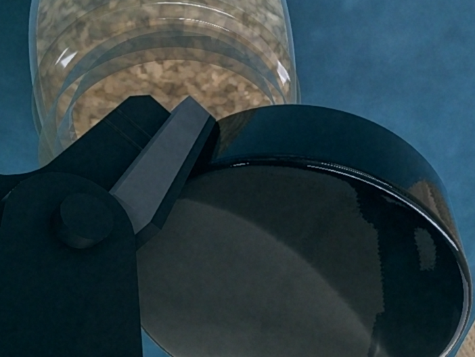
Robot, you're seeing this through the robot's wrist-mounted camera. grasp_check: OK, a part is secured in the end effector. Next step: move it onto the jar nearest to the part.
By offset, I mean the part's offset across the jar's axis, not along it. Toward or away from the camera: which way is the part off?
Away from the camera
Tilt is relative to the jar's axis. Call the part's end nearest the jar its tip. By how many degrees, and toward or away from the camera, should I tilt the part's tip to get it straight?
3 degrees, toward the camera.
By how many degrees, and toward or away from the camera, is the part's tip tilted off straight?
3 degrees, away from the camera.
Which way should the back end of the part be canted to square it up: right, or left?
It should be canted right.
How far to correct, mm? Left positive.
25 mm
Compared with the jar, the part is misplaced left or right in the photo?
Right
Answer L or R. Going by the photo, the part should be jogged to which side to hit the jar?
L
